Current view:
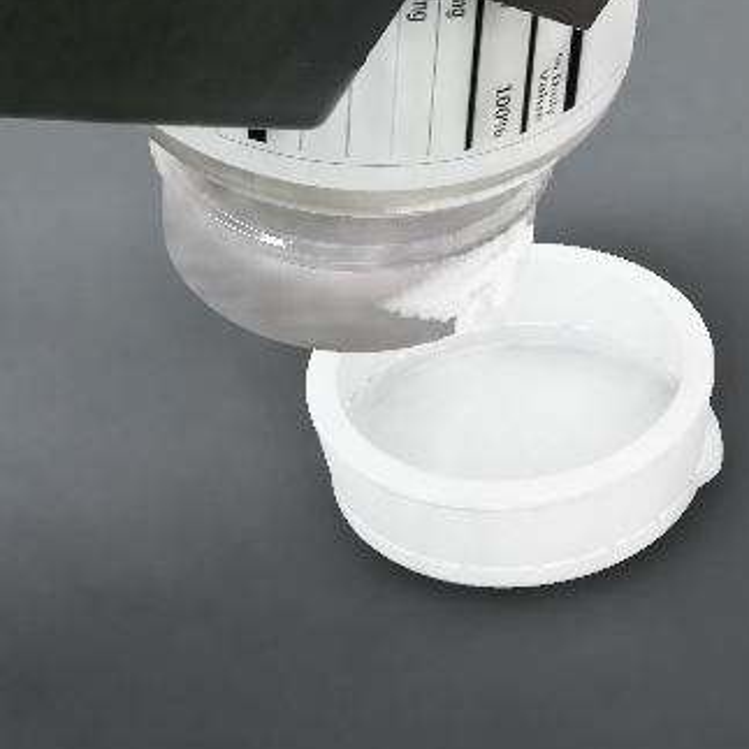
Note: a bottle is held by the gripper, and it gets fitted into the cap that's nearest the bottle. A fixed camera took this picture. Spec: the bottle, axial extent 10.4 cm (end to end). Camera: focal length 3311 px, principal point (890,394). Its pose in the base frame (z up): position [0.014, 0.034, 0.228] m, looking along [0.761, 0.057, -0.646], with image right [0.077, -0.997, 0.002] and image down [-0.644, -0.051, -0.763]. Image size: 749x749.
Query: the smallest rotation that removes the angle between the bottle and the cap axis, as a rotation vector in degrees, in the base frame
[-9, 4, 0]
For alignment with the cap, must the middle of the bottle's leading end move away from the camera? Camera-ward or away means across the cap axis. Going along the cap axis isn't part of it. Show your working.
Leading end at (349,224), cap at (510,366)
Gap along the axis ≈ 20.4 mm
Pushed straight in, it lands at (370,386)
Its miss has a component of 4.8 px towards the camera
Scale that way ≈ 6.3 px/mm
Offset = 4.8 / 6.3 = 0.8 mm
So: yes
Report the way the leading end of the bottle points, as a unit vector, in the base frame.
[0.07, 0.16, -0.98]
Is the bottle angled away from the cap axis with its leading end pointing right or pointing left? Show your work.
Leading end at (349,224)
10 mm back along its center line: (353,147)
If it were straight, that would be at (338,140)
The difference has a component of 14.6 px right
At about 10.69 px/mm, that's 14.6 / 10.69 = 1.4 mm
Its top leans asin(1.4 / 10) = 8° that way, so its leading end points left
So: left
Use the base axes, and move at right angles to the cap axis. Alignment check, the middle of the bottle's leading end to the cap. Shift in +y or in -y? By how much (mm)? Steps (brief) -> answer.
Move right ≈ 14.2 mm, along [0.25, -0.97, 0.00]
Move away from the camera ≈ 0.8 mm, along [0.97, 0.25, 0.00]
y: 14.2 × -0.97 + 0.8 × 0.25 = -13.6 mm
So: -y, 13.6 mm
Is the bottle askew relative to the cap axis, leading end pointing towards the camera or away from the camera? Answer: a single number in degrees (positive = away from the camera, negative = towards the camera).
+6
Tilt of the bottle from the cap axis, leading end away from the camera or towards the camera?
away
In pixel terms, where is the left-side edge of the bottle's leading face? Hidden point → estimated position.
(163,225)
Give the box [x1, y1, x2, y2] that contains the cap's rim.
[334, 258, 685, 482]
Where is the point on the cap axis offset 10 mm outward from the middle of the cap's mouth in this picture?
(503,288)
